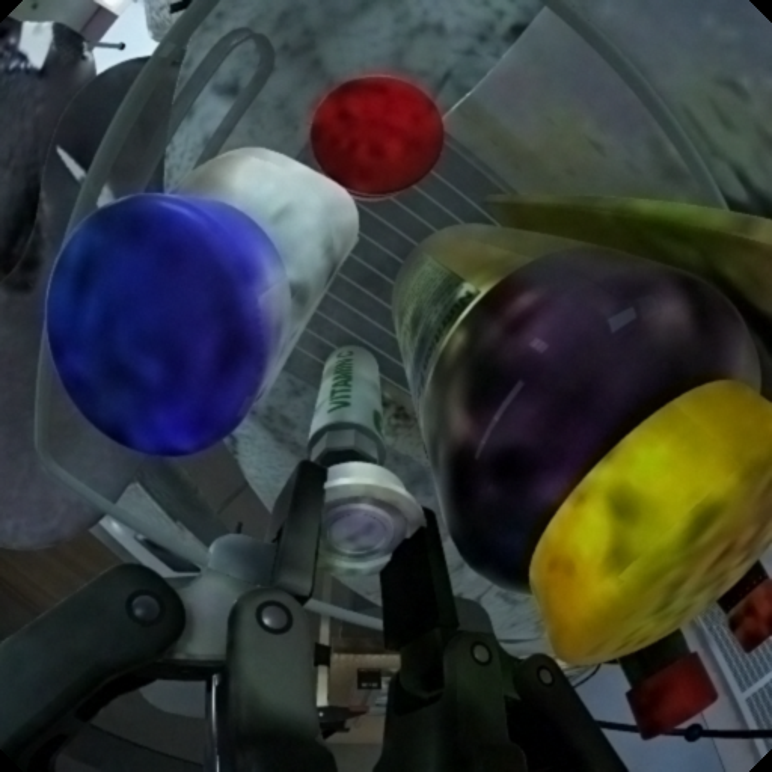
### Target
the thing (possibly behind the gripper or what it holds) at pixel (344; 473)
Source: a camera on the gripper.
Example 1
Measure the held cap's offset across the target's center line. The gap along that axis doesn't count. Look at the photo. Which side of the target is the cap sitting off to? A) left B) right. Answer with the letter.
B
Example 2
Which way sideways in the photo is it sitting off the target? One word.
right
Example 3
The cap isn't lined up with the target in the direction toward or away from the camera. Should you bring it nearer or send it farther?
Farther
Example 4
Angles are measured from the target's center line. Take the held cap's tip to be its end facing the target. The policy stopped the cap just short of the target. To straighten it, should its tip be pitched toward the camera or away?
Its tip should be pitched toward the camera.
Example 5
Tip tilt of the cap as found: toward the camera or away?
As found, the tip is tilted 4° away from the camera.
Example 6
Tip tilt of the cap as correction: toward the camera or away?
As correction, the tip should be tilted 4° toward the camera.
